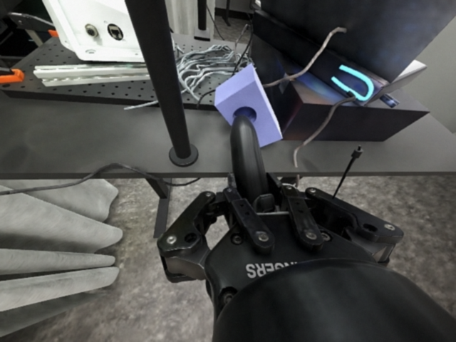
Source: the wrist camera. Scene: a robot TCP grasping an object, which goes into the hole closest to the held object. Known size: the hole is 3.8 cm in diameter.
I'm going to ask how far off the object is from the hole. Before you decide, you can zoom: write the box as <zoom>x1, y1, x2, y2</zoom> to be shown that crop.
<zoom>170, 70, 300, 200</zoom>
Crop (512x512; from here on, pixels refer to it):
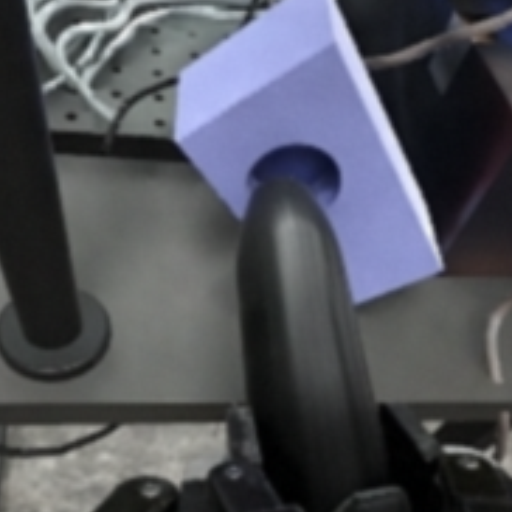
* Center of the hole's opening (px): x=292, y=187
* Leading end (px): x=279, y=201
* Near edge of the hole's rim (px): x=289, y=144
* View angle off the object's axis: 41.3°
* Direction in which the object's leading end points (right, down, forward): [-0.06, -0.86, 0.50]
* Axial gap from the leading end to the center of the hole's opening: 7.7 mm
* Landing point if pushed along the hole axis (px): x=278, y=188

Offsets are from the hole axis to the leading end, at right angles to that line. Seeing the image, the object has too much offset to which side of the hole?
The left

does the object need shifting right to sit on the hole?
yes

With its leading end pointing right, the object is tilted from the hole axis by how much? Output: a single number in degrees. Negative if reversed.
-2.9

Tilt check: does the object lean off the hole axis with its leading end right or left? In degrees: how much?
Left, 2.9°

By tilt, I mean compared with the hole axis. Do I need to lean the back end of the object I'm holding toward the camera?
Yes.

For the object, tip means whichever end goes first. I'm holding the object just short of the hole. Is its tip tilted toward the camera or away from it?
Toward the camera.
